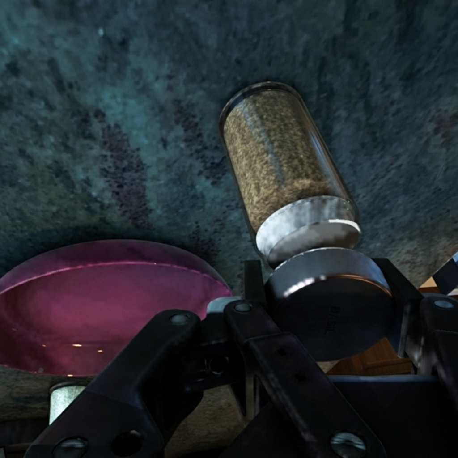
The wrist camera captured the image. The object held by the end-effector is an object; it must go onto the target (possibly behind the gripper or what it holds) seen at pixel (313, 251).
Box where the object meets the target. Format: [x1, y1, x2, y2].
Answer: [220, 160, 420, 360]
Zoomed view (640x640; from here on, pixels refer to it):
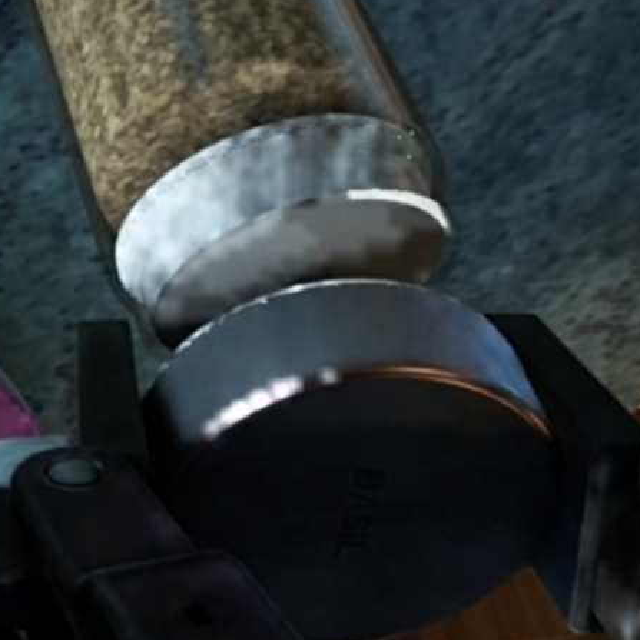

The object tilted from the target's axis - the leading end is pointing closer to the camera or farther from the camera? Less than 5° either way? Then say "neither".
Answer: farther

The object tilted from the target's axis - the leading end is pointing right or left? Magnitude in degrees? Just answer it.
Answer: 3° right

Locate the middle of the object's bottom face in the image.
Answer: (325, 427)

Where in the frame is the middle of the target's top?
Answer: (300, 293)

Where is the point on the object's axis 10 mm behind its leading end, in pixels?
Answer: (344, 494)

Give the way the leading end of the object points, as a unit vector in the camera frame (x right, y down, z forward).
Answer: [-0.03, -0.60, 0.80]

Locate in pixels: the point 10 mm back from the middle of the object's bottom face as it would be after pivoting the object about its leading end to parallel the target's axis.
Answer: (355, 508)

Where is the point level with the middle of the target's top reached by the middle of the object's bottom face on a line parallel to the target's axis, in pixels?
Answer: (277, 301)
